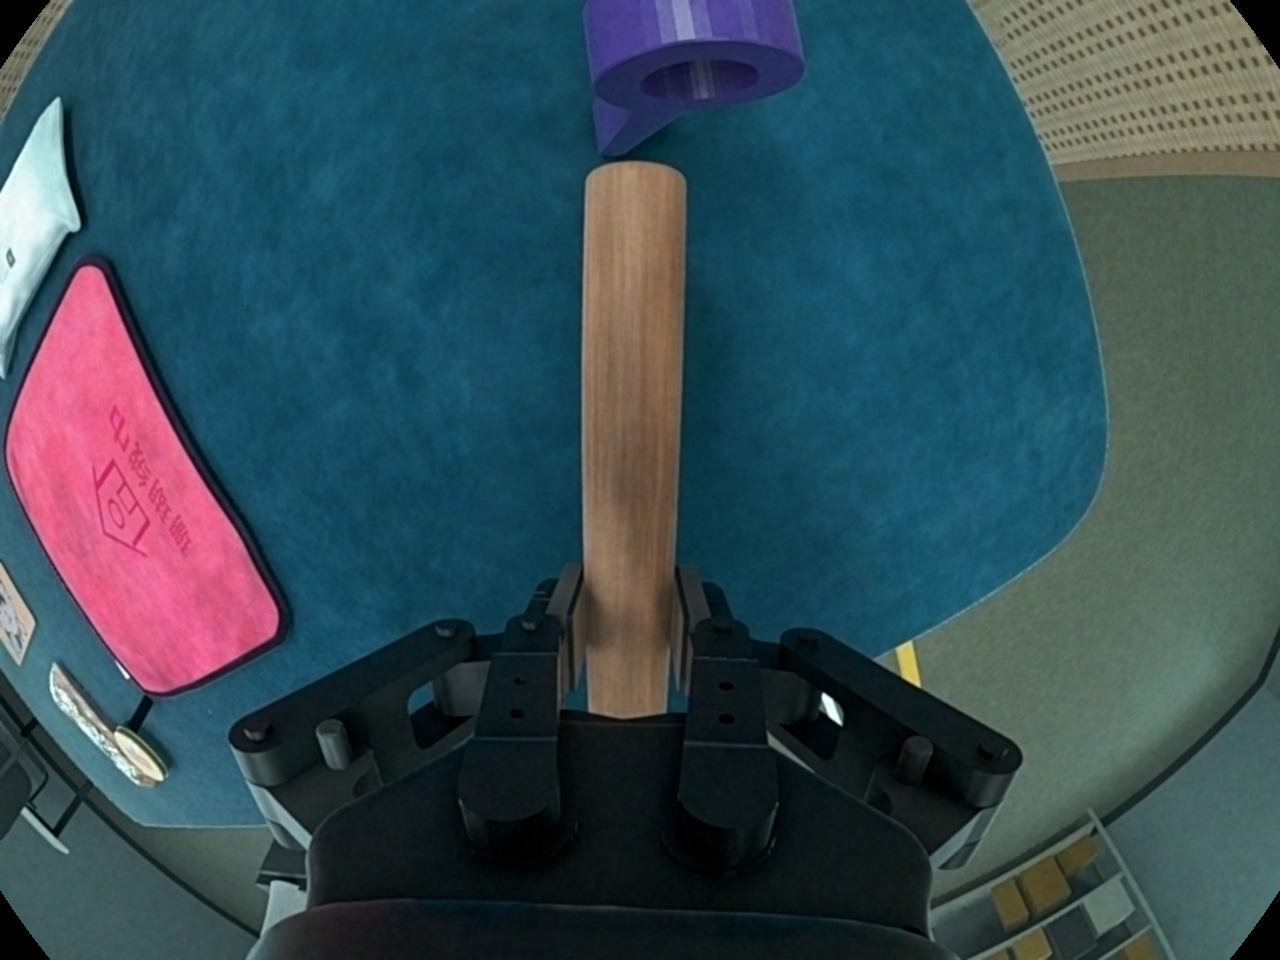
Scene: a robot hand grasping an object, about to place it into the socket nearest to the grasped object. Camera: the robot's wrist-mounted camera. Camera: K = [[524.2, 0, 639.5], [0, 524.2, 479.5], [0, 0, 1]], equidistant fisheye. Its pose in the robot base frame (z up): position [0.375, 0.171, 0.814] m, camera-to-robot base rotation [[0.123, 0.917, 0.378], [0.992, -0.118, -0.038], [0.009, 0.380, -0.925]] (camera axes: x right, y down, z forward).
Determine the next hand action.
Swing the object's rear end 8 deg right and 7 deg farther from the camera, pivoting on its leading end. Move the object 18.9 mm right. Then guide it straight in.
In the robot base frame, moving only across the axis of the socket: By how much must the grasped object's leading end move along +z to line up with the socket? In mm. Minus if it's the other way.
2.0
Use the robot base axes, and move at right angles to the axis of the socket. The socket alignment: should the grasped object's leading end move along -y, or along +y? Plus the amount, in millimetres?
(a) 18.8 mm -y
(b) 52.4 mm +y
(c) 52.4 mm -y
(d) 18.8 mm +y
d
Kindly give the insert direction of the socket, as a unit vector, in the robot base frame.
[-1.00, 0.00, 0.00]
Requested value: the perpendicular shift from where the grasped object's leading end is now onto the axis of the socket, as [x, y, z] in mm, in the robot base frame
[0.0, 18.8, 2.0]
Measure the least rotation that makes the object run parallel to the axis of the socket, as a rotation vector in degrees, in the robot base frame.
[0, 7, 8]
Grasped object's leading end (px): (636, 173)
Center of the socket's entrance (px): (699, 81)
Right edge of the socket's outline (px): (759, 77)
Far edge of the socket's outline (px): (698, 99)
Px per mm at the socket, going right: 4.0
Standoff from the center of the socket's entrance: 23.5 mm
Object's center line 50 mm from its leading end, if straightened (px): (660, 363)
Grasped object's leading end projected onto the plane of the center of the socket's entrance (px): (624, 90)
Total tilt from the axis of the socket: 11 deg
